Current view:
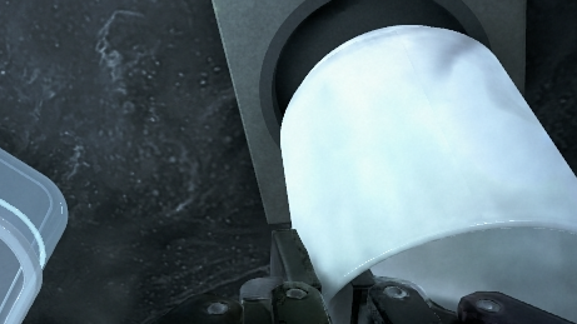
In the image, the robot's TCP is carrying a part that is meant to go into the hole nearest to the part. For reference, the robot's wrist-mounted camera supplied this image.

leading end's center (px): x=382, y=107
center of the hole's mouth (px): x=370, y=92
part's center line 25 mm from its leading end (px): x=399, y=153
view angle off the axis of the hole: 21°
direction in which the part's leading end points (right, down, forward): [-0.01, -0.76, 0.66]
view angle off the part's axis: 41°
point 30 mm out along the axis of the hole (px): x=370, y=124
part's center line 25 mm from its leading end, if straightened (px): x=384, y=136
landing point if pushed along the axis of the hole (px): x=382, y=91
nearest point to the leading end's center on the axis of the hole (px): x=370, y=108

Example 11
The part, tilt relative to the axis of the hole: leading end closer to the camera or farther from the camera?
closer

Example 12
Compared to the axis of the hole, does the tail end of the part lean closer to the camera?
no

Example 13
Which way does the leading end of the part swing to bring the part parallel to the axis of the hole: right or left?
right

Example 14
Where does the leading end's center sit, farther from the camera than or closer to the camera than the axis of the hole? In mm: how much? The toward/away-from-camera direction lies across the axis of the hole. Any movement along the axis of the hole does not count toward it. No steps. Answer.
0.2 mm closer

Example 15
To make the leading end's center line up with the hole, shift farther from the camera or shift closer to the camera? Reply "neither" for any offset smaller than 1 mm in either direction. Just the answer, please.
neither
